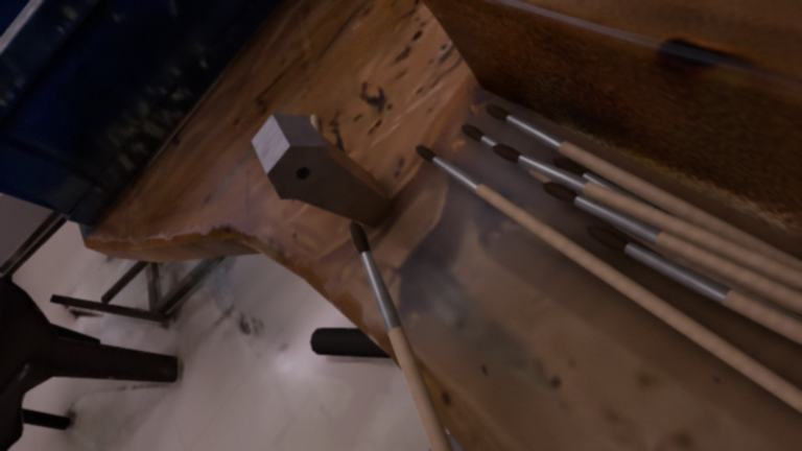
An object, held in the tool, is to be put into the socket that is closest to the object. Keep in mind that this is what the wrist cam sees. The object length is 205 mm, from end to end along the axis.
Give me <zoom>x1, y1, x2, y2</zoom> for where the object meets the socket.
<zoom>250, 120, 390, 260</zoom>
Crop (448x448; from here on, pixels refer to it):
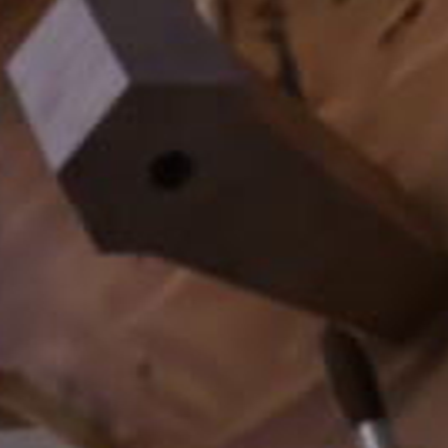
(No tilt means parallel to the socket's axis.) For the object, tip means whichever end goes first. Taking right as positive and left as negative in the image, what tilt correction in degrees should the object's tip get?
-7°
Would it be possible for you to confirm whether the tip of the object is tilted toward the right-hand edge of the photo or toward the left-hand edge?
It is tilted toward the right-hand edge.
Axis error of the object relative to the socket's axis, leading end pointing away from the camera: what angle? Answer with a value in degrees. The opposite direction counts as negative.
-8
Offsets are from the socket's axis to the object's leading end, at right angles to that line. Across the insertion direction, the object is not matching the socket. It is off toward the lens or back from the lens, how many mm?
Back from the lens, 7 mm.
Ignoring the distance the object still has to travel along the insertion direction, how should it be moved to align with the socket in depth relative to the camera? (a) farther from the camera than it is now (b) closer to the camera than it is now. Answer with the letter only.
b
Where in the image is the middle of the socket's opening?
[171, 171]
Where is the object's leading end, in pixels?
[328, 320]
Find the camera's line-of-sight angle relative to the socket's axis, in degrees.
38°
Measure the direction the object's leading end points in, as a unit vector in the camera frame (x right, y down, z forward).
[-0.35, -0.76, 0.55]
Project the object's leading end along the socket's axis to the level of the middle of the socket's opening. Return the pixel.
[240, 174]
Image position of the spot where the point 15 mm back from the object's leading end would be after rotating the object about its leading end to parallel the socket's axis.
[372, 394]
